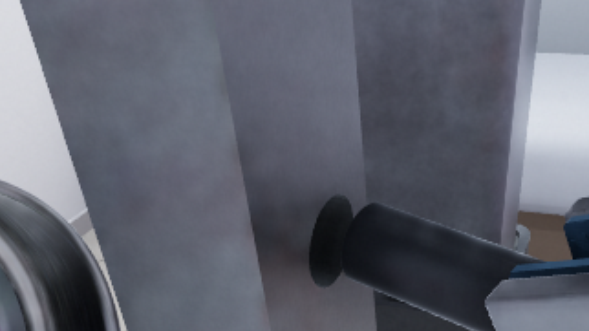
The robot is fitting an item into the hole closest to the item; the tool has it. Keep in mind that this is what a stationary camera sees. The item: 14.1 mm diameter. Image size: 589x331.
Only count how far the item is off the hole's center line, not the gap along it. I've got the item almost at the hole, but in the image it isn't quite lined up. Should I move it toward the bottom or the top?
bottom

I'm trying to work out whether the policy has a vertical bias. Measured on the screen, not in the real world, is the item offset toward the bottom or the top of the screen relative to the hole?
Top

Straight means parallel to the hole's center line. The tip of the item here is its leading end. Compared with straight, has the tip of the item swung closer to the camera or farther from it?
farther

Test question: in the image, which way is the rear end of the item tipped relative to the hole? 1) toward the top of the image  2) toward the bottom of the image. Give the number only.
2

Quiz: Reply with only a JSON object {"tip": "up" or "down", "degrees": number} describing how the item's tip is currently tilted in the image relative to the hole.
{"tip": "up", "degrees": 8}

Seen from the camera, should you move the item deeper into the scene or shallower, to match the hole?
Shallower

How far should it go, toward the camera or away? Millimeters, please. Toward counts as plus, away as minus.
+3.0 mm

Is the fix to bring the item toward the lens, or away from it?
Toward the lens, 3.0 mm.
